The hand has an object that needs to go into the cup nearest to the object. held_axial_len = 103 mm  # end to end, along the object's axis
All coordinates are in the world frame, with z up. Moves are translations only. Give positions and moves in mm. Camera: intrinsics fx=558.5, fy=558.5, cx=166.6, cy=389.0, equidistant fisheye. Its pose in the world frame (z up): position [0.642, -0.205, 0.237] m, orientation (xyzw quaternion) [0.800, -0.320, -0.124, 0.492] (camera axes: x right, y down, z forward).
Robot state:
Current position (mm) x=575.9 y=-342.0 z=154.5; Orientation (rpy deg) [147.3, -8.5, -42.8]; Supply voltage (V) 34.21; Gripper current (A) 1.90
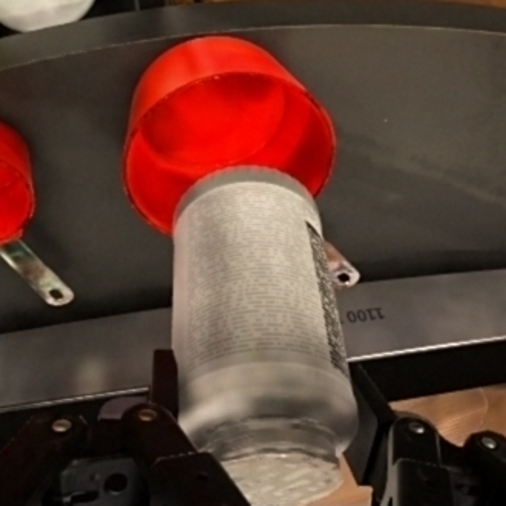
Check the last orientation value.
[147.3, -8.5, -42.8]
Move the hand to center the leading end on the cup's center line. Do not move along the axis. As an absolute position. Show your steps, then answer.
Now at x=575.9 y=-342.0 z=154.5
Move by x=-2.2 y=-7.5 z=0.0
x: 575.9 - 2.2 = 573.7
y: -342.0 - 7.5 = -349.5
z: 154.5 + 0.0 = 154.5
=> x=573.7 y=-349.5 z=154.5
